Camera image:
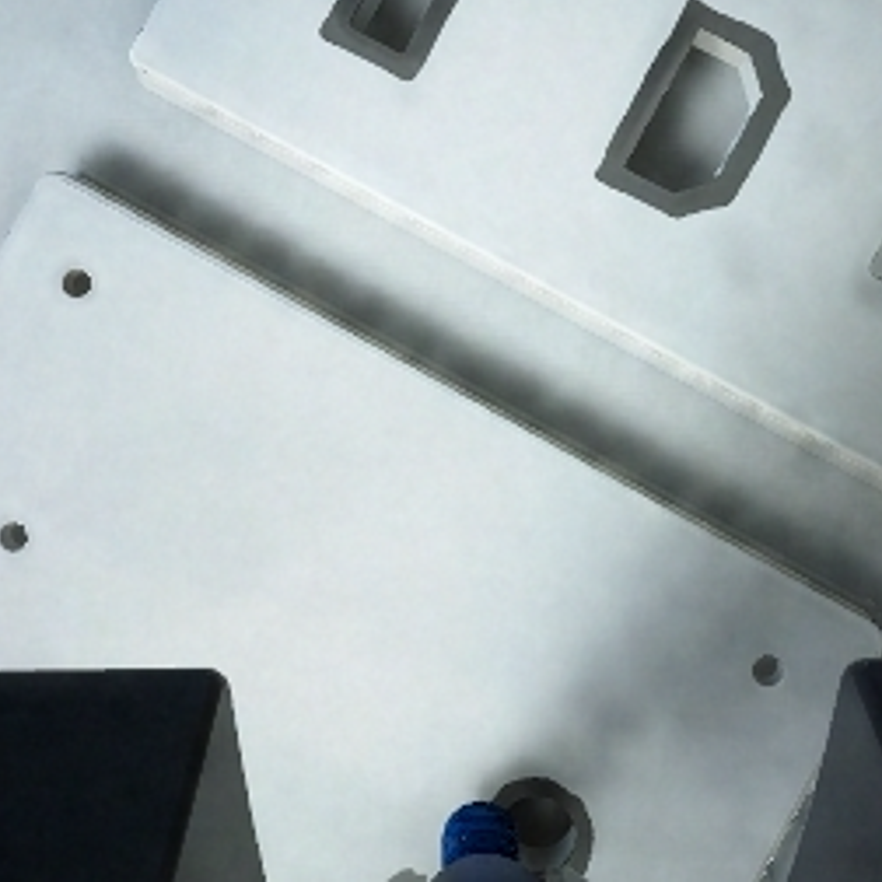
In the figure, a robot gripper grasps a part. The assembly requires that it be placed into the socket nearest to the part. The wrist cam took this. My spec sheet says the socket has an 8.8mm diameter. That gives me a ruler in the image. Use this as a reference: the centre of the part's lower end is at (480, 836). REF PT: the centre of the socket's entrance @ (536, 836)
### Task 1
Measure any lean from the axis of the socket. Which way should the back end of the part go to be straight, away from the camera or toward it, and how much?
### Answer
Toward the camera, 4 degrees.
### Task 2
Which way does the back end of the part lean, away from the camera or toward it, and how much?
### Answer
Away from the camera, 4 degrees.
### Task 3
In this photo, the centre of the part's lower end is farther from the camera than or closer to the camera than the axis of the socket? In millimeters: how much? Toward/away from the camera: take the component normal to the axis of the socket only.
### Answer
1 mm closer
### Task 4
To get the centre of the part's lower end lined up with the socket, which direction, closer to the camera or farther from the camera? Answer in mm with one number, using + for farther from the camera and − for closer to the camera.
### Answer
1
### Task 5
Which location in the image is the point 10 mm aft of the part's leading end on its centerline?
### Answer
(482, 874)
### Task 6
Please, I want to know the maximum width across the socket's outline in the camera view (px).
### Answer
80
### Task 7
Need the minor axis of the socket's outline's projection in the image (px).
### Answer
78
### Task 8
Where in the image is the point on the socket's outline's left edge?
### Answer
(497, 831)
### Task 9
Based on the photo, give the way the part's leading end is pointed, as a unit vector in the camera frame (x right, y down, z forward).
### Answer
[0.00, -0.03, 1.00]
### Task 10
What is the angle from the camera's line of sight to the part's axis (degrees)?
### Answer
22
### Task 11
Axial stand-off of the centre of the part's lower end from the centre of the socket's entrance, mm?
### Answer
4 mm
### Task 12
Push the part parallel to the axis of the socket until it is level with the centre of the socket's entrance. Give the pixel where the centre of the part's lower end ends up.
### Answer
(481, 824)
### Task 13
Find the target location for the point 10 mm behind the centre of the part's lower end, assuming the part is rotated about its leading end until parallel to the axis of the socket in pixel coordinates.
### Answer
(475, 866)
